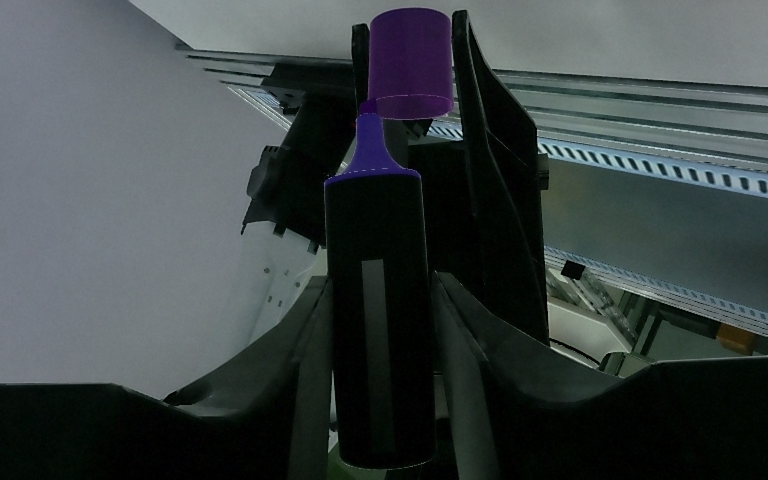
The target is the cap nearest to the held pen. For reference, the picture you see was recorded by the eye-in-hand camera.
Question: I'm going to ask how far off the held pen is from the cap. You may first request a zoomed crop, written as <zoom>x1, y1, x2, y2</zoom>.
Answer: <zoom>190, 0, 500, 310</zoom>
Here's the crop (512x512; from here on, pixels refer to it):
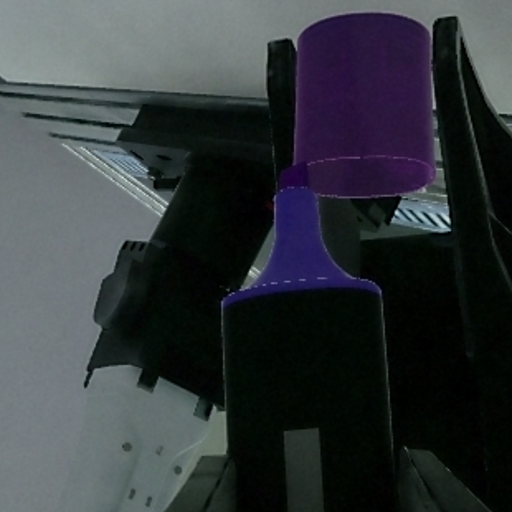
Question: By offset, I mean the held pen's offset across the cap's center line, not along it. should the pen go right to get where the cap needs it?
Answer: yes
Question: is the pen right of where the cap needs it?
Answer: no
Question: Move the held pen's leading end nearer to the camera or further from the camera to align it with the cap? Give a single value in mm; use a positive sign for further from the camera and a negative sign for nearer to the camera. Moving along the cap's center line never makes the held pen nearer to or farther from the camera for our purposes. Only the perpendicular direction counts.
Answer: 9.1
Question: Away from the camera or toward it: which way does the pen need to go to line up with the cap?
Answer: away
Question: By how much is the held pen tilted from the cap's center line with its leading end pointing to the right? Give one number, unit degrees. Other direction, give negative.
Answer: -4
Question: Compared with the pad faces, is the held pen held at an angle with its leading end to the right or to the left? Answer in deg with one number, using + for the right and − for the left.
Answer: -1
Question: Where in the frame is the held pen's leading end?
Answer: (294, 163)
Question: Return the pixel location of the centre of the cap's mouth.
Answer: (364, 177)
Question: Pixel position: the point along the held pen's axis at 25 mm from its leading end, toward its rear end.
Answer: (301, 293)
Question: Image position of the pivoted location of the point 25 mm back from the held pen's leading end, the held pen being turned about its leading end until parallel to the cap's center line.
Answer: (291, 294)
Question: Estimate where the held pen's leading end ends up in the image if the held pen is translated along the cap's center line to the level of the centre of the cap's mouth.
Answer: (294, 152)
